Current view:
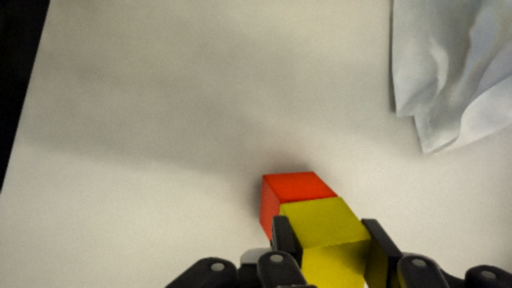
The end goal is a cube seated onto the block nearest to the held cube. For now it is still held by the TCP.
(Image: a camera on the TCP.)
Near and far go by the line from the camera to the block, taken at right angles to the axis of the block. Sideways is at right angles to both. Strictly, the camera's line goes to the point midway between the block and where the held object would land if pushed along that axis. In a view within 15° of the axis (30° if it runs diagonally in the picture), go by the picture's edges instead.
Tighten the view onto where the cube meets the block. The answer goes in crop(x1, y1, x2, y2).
crop(240, 148, 380, 288)
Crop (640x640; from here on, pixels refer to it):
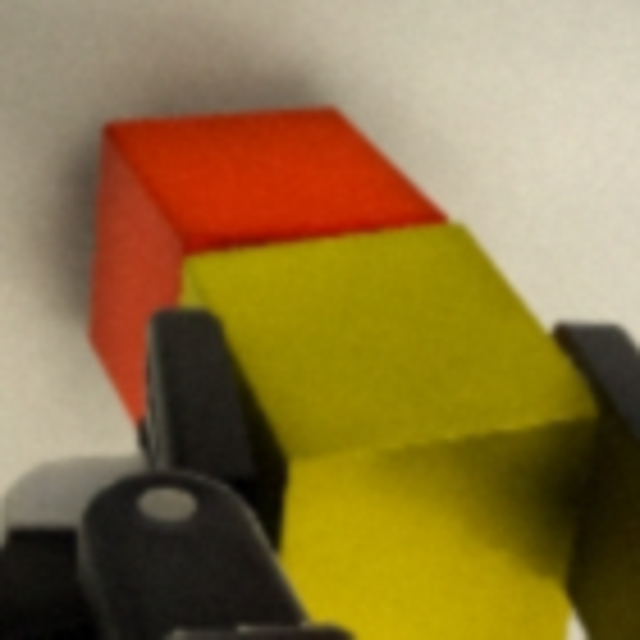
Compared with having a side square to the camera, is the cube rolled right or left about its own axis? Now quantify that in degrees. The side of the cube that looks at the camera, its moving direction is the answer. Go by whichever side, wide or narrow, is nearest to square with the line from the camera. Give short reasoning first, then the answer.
Across its leading end, its midline runs from (174, 379) to (445, 340)
Square to the camera, that would run from (187, 430) to (437, 288)
So it's rolled about 28° right
Answer: right, 28°
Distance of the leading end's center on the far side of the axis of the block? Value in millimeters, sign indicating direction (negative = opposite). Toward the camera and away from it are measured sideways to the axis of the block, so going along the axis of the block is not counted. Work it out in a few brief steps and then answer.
Leading end at (312, 359), block at (311, 356)
Gap along the axis ≈ 3.8 mm
Pushed straight on, it lands at (297, 340)
Its miss has a component of 21.0 px to the near side
Scale that way ≈ 7.62 px/mm
Offset = 21.0 / 7.62 = 2.8 mm
Answer: -2.8
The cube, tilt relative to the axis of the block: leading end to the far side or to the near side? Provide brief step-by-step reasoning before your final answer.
Leading end at (312, 359)
20 mm back along its center line: (389, 494)
If it were straight, that would be at (400, 474)
The difference has a component of 9.7 px to the far side
At about 8.2 px/mm, that's 9.7 / 8.2 = 1.2 mm
Its rear end leans asin(1.2 / 20) = 3° that way, so its leading end points to the near side
Answer: near side
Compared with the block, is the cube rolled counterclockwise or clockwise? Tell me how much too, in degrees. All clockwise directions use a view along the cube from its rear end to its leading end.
counterclockwise, 4°
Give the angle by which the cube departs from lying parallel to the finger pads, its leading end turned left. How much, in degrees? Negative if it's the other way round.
14
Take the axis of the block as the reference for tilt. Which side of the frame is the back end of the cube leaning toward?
Left
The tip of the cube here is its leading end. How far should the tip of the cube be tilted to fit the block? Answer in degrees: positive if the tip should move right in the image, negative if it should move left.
-6°
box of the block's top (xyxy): [166, 217, 457, 494]
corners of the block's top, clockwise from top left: (187, 242), (457, 217), (423, 459), (166, 494)
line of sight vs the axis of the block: 40°
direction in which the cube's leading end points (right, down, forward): [-0.24, -0.43, 0.87]
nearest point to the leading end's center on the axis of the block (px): (326, 375)
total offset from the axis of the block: 2.8 mm
